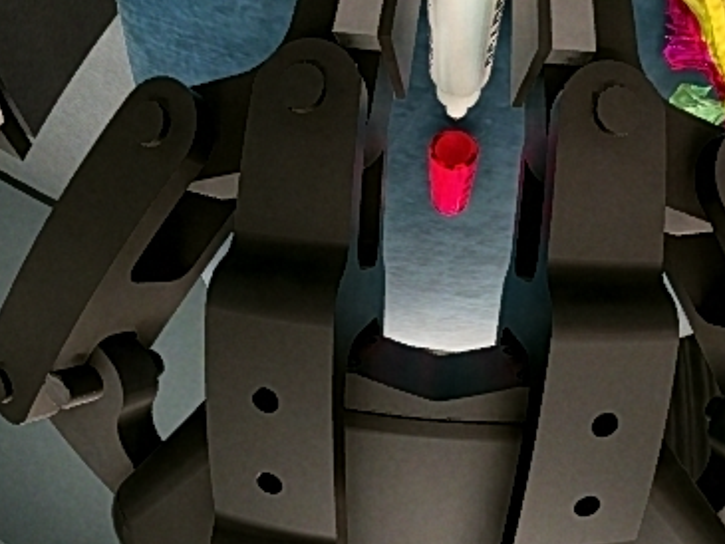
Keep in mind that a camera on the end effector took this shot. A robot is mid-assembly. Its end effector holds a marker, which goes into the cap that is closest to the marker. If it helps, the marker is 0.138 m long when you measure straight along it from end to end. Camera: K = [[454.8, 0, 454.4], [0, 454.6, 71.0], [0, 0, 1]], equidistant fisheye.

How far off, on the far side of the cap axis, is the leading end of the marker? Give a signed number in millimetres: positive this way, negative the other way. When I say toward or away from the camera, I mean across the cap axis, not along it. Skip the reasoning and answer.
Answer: 2.8
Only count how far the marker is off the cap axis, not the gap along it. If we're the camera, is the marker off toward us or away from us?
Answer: away from us
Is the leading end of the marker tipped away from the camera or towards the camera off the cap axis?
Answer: away
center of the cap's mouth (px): [453, 149]
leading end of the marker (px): [455, 117]
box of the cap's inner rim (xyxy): [434, 134, 472, 165]
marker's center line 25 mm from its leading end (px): [458, 81]
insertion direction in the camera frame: [-0.04, 0.68, 0.73]
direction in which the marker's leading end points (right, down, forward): [-0.03, 0.48, 0.87]
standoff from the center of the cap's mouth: 14.3 mm
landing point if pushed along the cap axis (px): [453, 142]
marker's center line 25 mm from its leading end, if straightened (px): [459, 63]
